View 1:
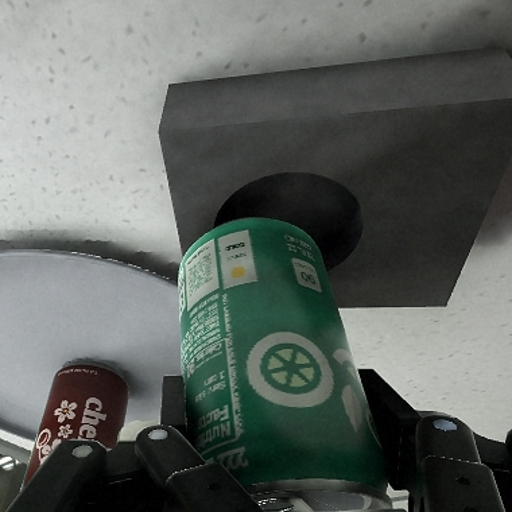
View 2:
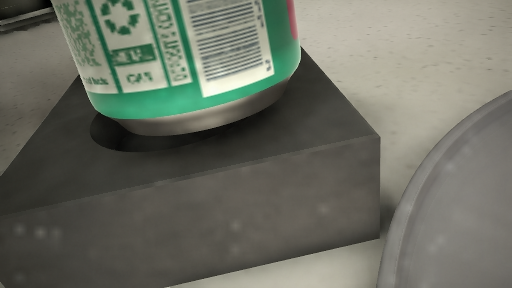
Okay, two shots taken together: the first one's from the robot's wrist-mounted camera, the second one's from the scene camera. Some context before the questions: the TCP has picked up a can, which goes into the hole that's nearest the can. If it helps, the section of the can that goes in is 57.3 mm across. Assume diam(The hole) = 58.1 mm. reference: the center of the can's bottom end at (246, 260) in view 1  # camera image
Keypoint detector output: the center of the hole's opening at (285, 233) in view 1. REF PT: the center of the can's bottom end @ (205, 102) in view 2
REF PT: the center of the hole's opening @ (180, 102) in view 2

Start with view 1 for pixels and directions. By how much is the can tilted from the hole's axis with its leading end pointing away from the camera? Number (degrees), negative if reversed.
1
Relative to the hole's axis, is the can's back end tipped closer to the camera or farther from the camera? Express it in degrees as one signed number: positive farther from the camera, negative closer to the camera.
-1
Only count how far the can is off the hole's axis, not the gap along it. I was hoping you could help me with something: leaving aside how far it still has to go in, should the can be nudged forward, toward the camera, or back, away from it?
forward
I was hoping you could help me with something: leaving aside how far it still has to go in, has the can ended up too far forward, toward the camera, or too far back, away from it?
back
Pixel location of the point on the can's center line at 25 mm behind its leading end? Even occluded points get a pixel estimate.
(254, 305)
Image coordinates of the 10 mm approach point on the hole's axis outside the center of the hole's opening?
(286, 251)
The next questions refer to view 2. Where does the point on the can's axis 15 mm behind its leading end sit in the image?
(192, 50)
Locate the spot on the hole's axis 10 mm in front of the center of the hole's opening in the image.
(171, 73)
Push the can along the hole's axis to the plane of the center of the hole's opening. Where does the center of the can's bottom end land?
(209, 117)
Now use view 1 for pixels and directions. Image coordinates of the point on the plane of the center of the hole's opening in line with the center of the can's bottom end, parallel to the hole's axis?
(246, 251)
